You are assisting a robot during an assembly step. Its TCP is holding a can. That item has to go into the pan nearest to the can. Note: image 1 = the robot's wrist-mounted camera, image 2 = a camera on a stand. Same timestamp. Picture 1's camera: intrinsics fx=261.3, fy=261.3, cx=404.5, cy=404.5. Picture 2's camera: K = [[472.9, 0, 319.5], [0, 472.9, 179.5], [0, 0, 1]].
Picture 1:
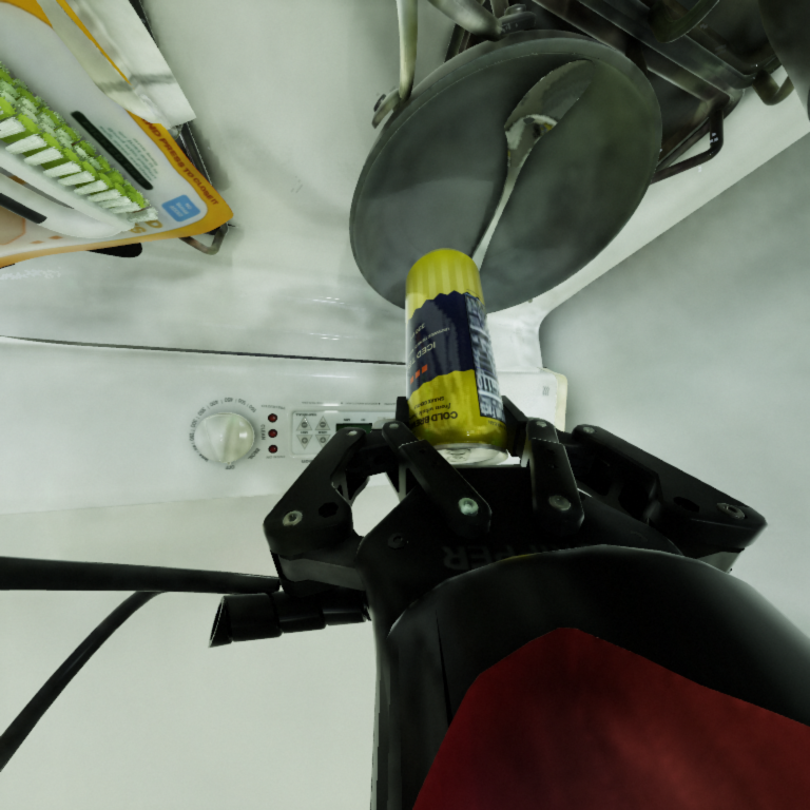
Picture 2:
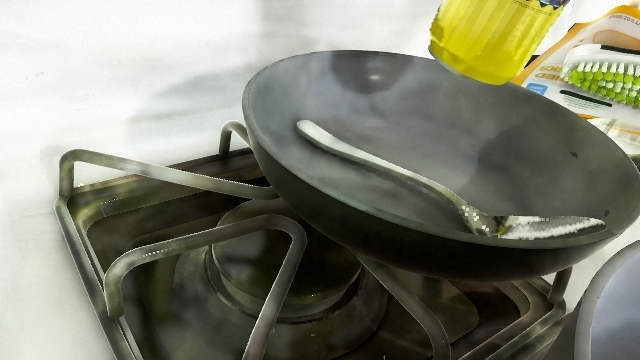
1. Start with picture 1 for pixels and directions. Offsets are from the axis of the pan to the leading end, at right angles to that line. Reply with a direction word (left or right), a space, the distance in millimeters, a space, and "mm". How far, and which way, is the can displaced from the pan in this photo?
left 33.7 mm

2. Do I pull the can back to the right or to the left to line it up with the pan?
right

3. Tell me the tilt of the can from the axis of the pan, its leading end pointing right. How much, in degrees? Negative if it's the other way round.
-1

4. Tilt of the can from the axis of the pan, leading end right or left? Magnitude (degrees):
left, 1°

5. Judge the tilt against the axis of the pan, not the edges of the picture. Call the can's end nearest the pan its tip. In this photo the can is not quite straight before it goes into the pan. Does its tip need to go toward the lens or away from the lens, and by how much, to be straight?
Toward the lens, 13°

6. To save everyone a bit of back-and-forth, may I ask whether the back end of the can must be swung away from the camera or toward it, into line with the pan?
Away
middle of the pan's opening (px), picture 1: x=482, y=246
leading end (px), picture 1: x=441, y=276
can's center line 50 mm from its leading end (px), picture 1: x=445, y=325
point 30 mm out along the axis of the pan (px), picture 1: x=486, y=279
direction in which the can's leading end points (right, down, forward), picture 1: [0.00, -0.91, 0.42]
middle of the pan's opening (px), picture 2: x=436, y=118
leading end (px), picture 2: x=464, y=64
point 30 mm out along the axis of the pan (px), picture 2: x=452, y=64
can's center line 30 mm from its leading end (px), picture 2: x=494, y=15
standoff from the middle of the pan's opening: 21.7 mm
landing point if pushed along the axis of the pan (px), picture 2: x=453, y=99
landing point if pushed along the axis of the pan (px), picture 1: x=438, y=252

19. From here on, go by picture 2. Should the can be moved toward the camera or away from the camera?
toward the camera

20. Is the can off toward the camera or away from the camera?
away from the camera
